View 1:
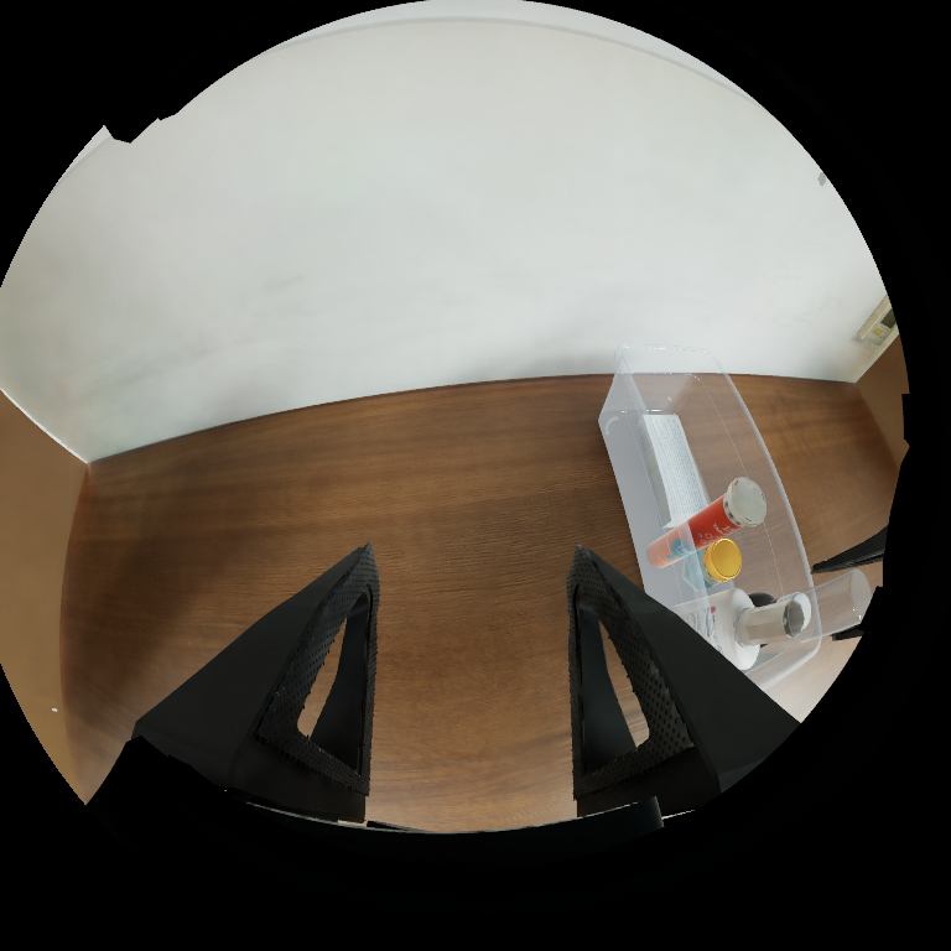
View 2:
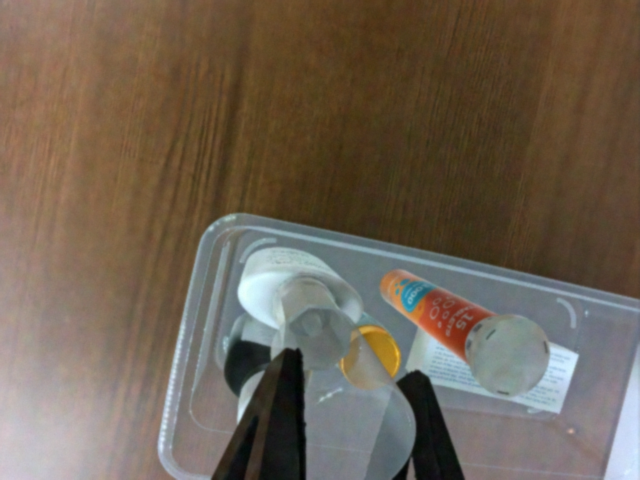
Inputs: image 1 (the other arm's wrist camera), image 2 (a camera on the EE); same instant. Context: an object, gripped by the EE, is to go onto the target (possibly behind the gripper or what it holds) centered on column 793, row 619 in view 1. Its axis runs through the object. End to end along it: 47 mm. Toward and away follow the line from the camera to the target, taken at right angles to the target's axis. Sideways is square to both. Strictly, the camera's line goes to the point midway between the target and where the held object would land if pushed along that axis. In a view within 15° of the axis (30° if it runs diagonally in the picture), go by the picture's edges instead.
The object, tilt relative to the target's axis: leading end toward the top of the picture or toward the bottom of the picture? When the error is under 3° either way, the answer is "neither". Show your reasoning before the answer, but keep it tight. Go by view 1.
Leading end at (801, 617)
30 mm back along its center line: (839, 603)
If it were straight, that would be at (838, 608)
The difference has a component of 4.7 px toward the top of the picture
At about 1.77 px/mm, that's 4.7 / 1.77 = 2.7 mm
Its tail end leans asin(2.7 / 30) = 5° that way, so its leading end points toward the bottom of the picture
=> down
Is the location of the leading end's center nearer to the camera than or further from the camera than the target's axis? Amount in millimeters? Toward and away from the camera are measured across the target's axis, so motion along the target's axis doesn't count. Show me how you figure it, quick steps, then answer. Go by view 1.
View 1: leading end at (801, 617), target at (793, 619)
View 2: leading end at (316, 349), target at (317, 337)
Let g be the gap along the axis, d the offset away from view 1's camera, and s the offset downward in view 1
s ≈ 0.2 mm
In view 1 it looks 6.0 mm out along the axis: 0.77 g + 0.63 d = 6.0
In view 2 it looks -1.9 mm across the axis (right is positive): -0.73 d - 0.68 s = -1.9
Solving: g = 5.8 mm, d = 2.4 mm
=> further, 2.4 mm
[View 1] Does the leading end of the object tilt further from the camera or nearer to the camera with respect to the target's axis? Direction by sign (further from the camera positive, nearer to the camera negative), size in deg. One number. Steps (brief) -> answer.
If it were straight, the object would be seen about 52° from end-on
It's seen about 56° from end-on
Its tail end leans 56 - 52 = 4° further from the camera, so its leading end points nearer to the camera
=> -4
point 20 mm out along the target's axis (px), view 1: (816, 613)
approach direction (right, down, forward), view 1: [-0.01, 0.44, 0.90]
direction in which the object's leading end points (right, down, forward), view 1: [-0.08, 0.51, 0.85]
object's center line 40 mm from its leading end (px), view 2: (349, 424)
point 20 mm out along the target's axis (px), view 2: (327, 360)
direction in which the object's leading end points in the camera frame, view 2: [-0.21, -0.18, 0.96]
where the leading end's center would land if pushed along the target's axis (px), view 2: (314, 343)
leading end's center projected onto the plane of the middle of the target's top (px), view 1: (795, 619)
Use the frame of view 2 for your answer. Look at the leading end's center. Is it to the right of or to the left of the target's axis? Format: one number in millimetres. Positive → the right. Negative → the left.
-1.9
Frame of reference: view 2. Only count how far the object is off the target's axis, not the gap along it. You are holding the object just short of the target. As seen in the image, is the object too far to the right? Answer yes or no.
No
